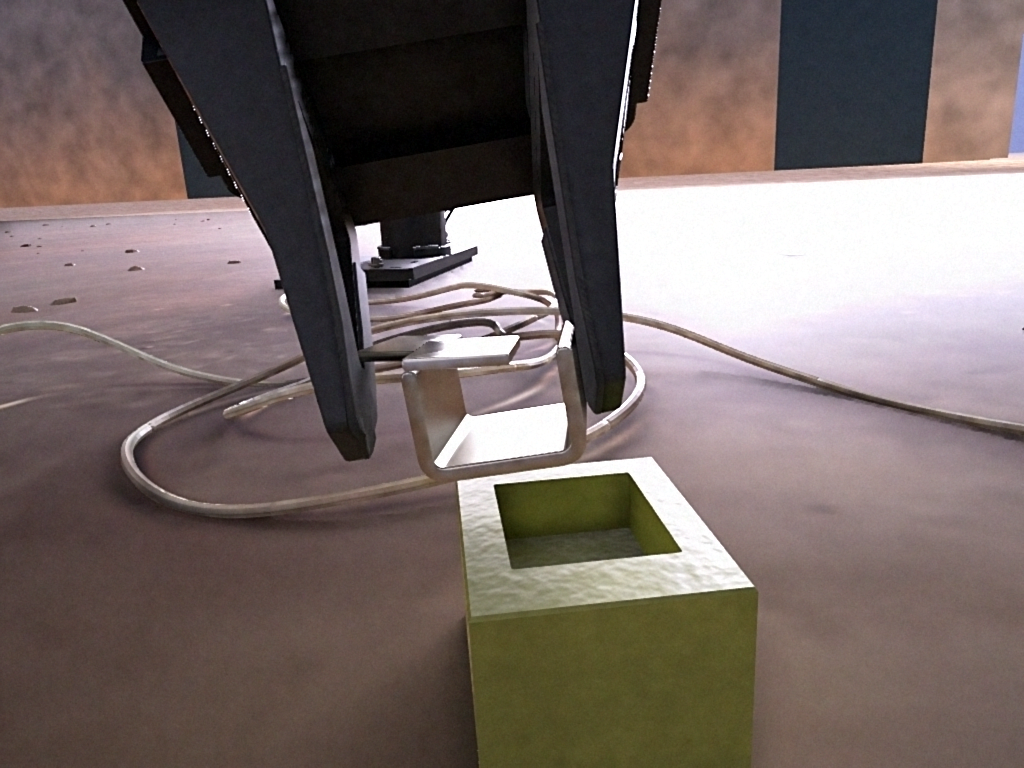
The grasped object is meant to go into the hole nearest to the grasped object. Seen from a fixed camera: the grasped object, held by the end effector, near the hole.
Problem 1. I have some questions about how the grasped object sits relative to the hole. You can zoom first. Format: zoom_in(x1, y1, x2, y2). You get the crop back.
zoom_in(250, 188, 830, 768)
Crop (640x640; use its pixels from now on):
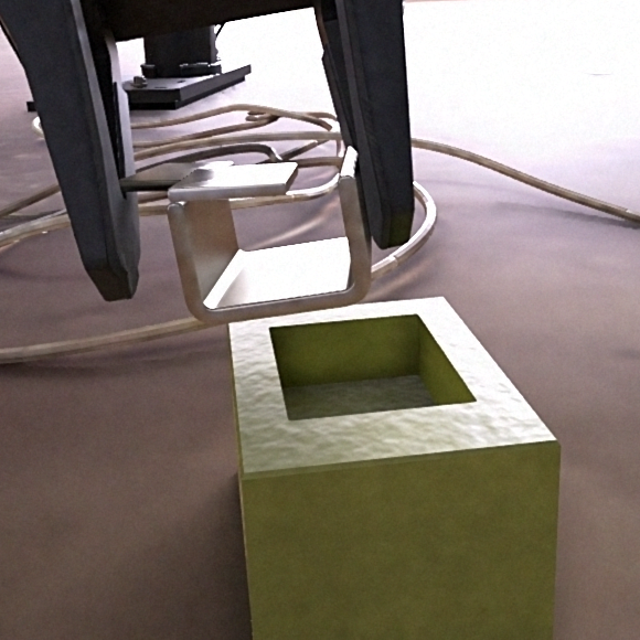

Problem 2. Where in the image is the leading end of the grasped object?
(292, 284)

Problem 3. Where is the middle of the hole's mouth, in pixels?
(361, 360)

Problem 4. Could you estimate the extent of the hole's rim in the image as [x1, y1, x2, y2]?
[268, 313, 478, 421]

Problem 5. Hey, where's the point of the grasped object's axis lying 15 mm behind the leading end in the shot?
(275, 190)

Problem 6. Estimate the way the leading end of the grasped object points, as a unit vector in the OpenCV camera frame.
[0.18, 0.97, 0.18]

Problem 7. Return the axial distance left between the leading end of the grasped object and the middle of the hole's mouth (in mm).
13.1

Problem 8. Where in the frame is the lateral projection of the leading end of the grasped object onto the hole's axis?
(359, 282)

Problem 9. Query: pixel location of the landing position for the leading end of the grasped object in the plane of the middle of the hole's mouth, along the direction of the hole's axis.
(296, 360)

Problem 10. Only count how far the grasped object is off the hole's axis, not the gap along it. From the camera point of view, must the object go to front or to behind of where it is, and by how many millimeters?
To front, 0.6 mm

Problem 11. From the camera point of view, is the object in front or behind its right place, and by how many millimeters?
Behind, 0.6 mm

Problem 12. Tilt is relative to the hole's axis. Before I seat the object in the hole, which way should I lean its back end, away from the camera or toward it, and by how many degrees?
Toward the camera, by 5 degrees.

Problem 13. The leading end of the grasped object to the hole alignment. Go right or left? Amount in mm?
10.3 mm right

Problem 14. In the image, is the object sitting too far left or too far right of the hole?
Left

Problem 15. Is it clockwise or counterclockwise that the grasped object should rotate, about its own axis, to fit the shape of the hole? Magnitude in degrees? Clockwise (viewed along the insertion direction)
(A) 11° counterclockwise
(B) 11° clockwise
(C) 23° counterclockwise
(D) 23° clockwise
A

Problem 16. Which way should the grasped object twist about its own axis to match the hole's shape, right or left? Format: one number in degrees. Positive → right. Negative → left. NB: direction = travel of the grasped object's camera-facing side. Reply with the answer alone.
11

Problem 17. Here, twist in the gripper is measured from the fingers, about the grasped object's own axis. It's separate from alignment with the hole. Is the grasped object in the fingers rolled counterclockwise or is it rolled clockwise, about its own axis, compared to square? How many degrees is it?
10° clockwise

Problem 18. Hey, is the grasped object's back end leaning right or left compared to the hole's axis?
Left

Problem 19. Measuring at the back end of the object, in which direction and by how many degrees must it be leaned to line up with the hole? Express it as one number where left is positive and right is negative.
-7°
